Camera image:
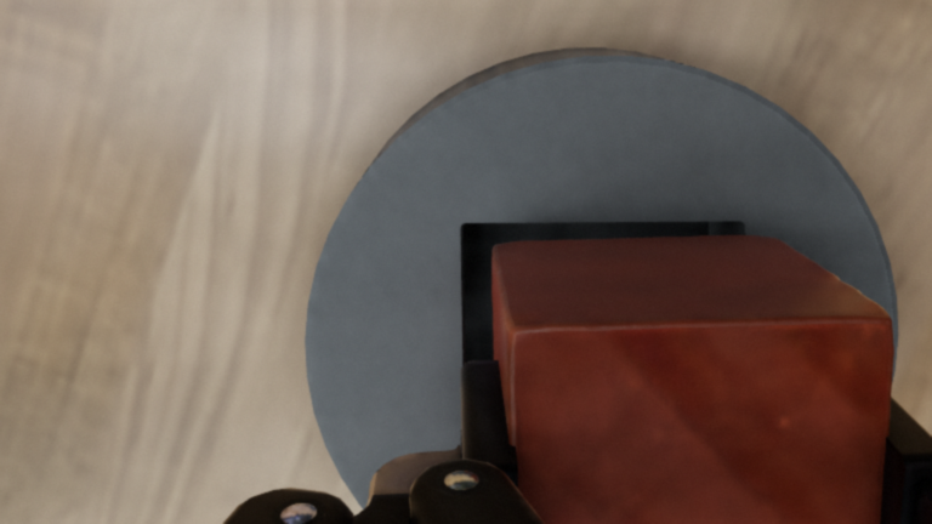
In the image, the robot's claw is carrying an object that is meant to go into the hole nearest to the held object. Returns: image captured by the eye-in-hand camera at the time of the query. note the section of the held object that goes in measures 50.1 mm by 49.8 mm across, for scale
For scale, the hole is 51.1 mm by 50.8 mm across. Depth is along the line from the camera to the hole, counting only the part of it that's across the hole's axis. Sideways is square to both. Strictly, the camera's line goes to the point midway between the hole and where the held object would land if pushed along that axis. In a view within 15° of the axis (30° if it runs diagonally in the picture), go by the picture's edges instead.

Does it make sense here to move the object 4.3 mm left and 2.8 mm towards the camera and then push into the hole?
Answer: Yes. It's already straight, so go ahead.

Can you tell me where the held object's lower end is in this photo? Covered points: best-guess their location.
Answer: [631, 371]

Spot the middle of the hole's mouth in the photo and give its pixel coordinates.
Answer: [600, 357]

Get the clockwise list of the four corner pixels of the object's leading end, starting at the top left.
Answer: [490, 240], [774, 231], [762, 493], [496, 501]

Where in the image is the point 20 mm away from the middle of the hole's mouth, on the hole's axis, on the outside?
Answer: [614, 398]

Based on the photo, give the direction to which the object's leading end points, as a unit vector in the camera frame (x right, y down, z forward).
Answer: [-0.01, -0.24, 0.97]

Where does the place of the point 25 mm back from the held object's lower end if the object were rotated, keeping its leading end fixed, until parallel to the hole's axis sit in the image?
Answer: [654, 427]

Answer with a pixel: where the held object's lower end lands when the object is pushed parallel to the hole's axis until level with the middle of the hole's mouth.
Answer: [627, 362]
